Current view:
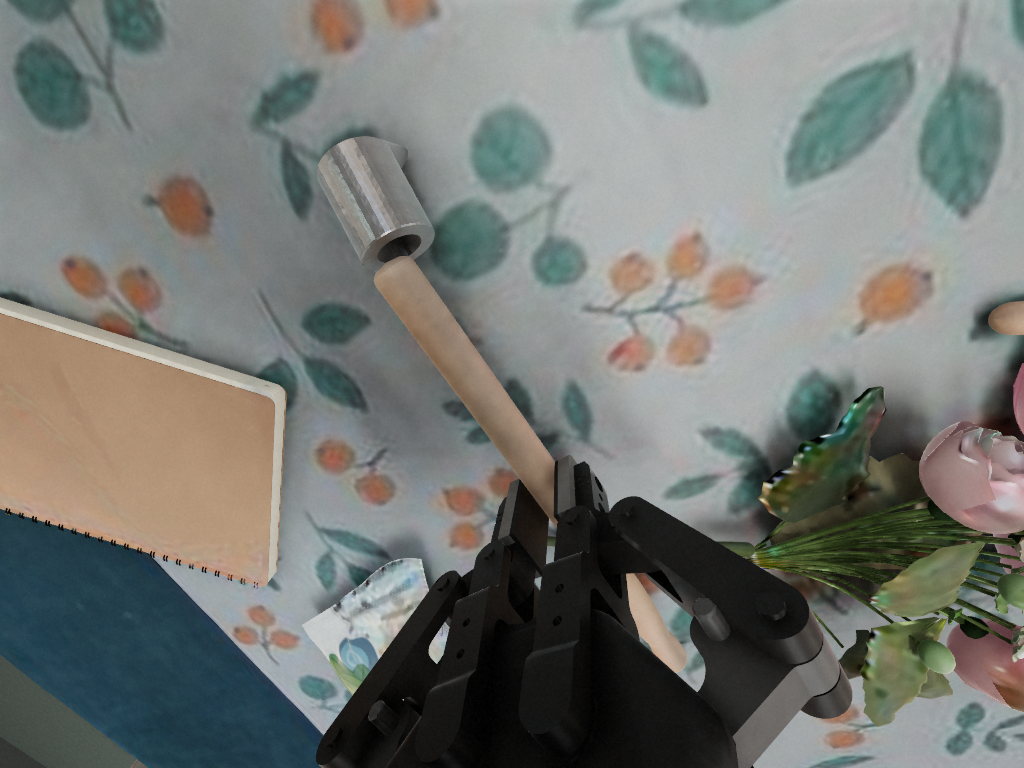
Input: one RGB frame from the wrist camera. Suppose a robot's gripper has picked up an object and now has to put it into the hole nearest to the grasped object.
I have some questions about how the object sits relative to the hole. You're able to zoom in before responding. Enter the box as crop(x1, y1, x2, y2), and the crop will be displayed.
crop(280, 210, 470, 400)
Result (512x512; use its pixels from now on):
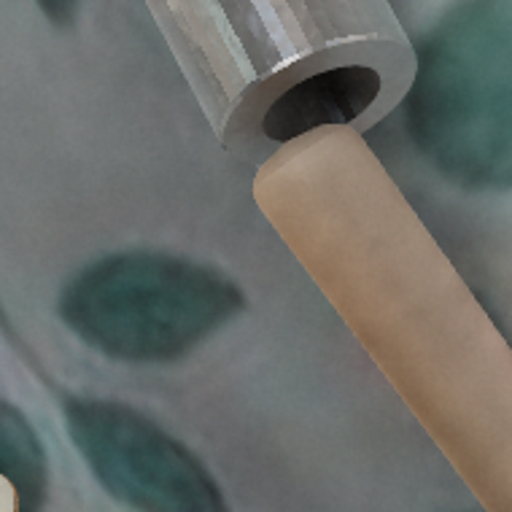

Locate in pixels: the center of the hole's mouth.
x=322, y=105

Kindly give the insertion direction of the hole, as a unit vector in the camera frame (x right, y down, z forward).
[-0.48, -0.88, 0.05]

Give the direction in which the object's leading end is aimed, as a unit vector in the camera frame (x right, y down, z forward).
[-0.54, -0.79, -0.29]

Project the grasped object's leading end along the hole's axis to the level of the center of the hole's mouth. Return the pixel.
x=276, y=119

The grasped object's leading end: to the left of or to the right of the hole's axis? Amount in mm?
left, 6.1 mm

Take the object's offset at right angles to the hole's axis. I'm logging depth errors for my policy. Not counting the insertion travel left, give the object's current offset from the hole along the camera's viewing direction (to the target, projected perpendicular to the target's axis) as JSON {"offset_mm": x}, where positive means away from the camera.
{"offset_mm": -2.0}

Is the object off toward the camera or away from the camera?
toward the camera

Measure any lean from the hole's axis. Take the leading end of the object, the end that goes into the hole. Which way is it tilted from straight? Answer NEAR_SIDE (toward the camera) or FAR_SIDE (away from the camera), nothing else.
NEAR_SIDE

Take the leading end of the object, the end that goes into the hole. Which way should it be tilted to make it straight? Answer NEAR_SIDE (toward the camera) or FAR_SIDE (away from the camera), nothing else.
FAR_SIDE

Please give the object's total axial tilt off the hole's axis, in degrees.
21°
